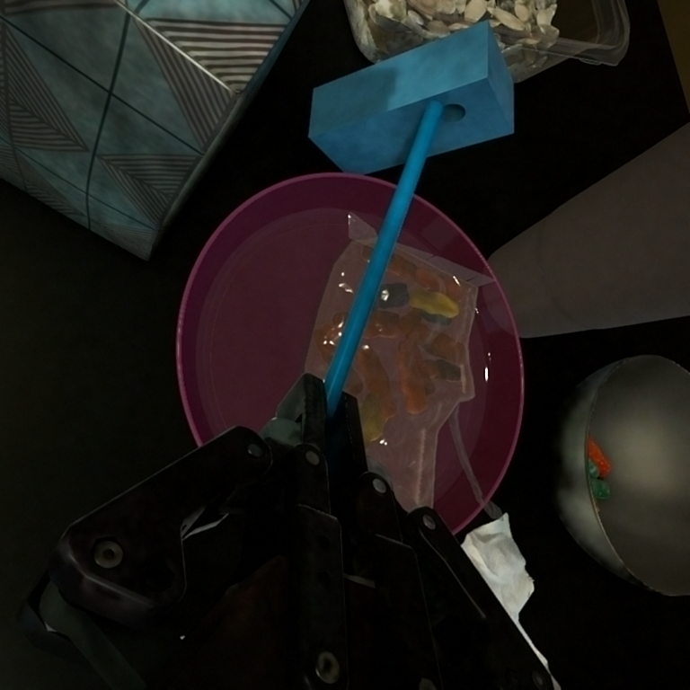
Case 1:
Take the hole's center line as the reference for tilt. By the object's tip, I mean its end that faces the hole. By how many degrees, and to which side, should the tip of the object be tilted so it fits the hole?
14.2° to the left
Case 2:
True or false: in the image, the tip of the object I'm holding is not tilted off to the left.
True
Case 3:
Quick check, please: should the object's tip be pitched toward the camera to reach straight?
Yes
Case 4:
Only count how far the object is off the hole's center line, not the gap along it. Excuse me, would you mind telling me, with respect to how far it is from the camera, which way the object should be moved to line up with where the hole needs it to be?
Farther from the camera
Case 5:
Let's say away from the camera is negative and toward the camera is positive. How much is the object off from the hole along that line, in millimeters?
+9 mm
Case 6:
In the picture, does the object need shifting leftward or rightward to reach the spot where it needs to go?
It needs shifting rightward.
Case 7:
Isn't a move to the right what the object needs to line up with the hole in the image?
Yes
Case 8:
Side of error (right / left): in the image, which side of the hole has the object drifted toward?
Left
